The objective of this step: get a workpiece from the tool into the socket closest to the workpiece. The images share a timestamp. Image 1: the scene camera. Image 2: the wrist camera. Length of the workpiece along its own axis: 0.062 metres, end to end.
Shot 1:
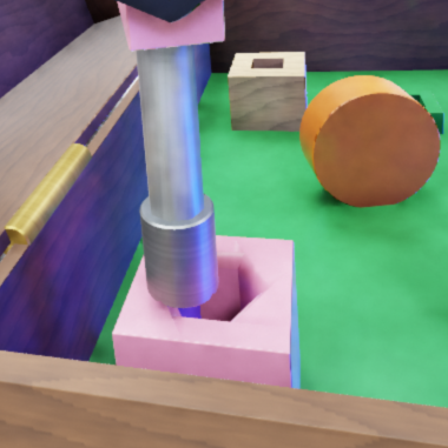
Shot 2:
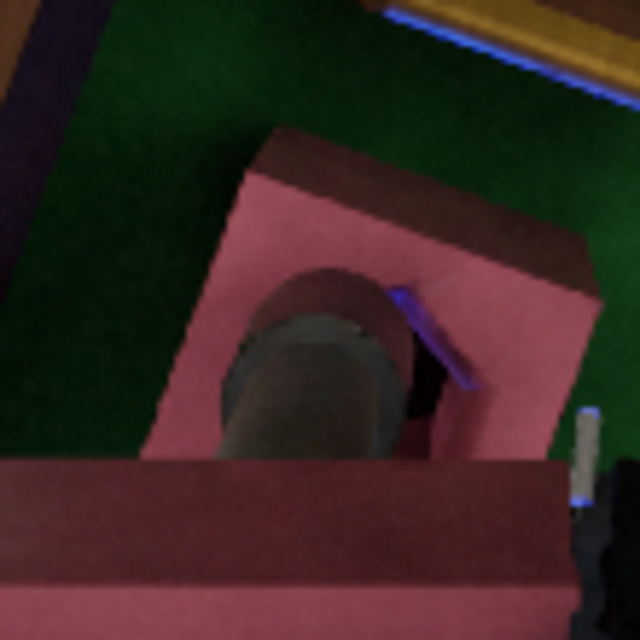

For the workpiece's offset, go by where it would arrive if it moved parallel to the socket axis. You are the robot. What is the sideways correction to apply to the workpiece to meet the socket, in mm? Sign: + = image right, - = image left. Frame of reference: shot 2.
+2 mm

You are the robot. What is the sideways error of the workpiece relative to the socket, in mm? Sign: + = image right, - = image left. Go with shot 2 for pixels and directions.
-2 mm

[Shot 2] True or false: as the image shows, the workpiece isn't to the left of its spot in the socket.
False

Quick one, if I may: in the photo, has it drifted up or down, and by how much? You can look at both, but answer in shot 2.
Up, 5 mm
